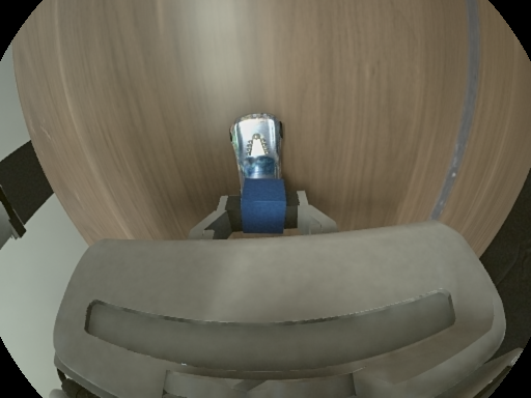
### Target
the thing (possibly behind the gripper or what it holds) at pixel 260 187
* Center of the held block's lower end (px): [263, 194]
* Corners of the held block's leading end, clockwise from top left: [244, 177], [283, 178], [281, 209], [245, 208]
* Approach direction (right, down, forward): [-0.01, -0.59, 0.81]
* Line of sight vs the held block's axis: 35°
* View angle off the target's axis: 33°
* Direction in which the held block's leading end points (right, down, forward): [0.00, -0.59, 0.81]
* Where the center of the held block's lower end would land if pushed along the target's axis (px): [263, 192]

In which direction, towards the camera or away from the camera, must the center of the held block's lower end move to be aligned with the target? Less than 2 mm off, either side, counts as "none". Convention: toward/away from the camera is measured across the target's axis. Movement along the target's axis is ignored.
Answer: Towards

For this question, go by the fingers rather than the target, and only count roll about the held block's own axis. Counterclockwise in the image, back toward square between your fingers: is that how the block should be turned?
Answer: Yes
